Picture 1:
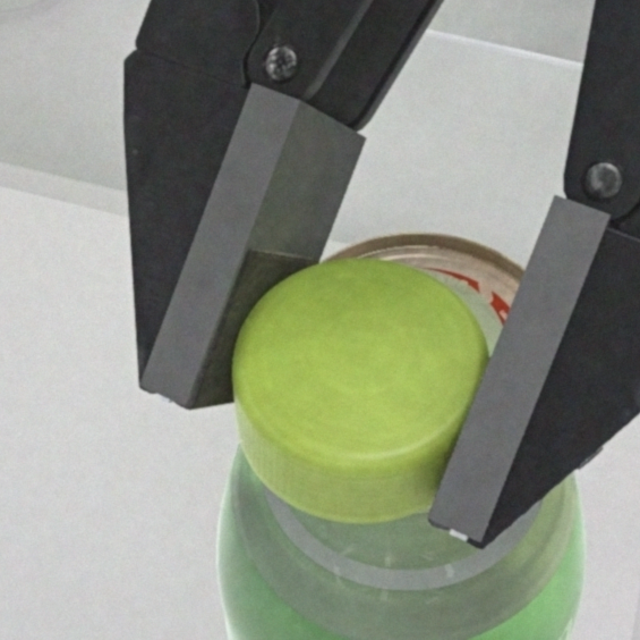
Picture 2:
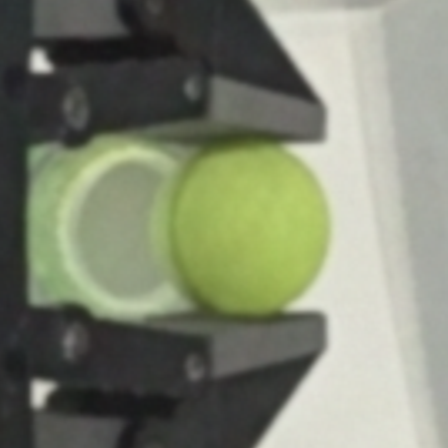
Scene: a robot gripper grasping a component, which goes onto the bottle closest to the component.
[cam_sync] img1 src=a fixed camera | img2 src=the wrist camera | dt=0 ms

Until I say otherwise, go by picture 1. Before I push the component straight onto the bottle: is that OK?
Not yet. Shift the component 5.8 mm right and 13.3 mm away from the camera. Then push it straight on.
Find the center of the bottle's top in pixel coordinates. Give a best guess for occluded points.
[408, 343]
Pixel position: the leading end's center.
[360, 410]
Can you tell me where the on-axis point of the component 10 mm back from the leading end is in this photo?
[361, 363]
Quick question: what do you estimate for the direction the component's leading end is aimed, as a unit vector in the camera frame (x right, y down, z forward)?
[-0.01, 0.62, 0.79]
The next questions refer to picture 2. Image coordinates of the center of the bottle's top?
[147, 231]
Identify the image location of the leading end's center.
[231, 228]
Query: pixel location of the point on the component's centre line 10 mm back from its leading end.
[249, 228]
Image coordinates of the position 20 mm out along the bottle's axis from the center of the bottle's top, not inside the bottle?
[175, 232]
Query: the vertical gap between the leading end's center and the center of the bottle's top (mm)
4.6
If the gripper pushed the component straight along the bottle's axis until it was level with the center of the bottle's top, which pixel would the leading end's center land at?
[223, 228]
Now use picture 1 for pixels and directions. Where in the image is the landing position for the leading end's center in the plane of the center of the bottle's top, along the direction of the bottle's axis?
[360, 430]
